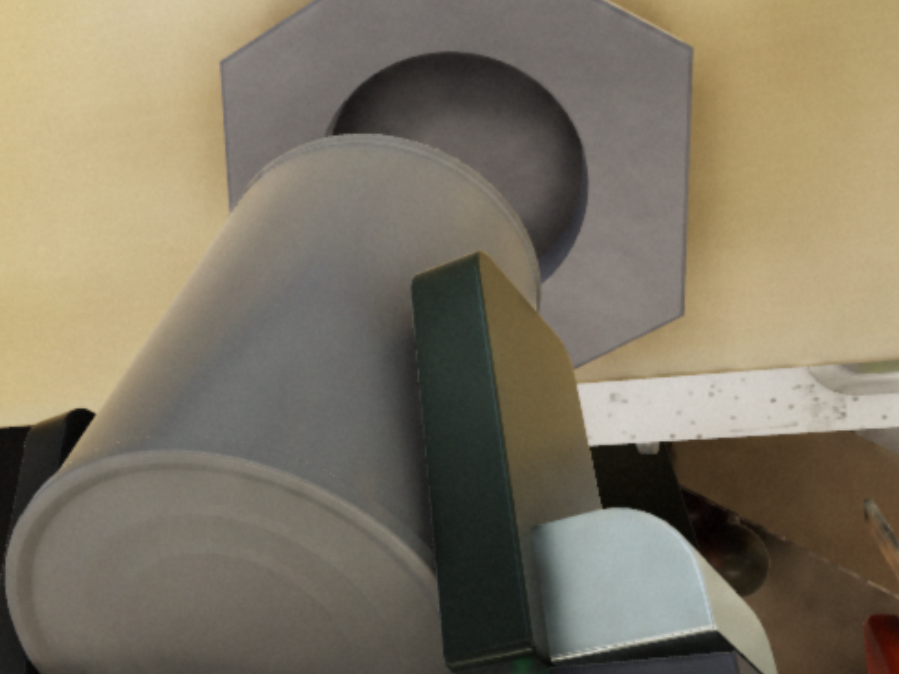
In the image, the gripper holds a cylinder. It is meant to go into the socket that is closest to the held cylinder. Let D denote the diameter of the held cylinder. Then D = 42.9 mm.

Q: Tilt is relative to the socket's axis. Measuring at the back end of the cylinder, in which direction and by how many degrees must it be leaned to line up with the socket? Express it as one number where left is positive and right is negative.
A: -5°

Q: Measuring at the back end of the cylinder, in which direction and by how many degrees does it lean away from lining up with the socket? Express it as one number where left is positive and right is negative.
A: +5°

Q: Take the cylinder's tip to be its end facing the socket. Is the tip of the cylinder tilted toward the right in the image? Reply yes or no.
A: yes

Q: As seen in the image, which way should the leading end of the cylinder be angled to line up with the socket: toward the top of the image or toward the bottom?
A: bottom

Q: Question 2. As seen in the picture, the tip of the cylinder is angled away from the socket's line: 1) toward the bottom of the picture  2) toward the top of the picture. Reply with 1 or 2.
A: 2

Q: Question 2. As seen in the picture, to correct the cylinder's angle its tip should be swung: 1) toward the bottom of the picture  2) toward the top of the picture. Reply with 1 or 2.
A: 1

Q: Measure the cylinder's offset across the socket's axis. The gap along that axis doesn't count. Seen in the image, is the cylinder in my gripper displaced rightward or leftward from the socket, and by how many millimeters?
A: Leftward, 7 mm

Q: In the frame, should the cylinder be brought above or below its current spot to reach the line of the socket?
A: Above

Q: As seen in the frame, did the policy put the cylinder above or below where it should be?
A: Below
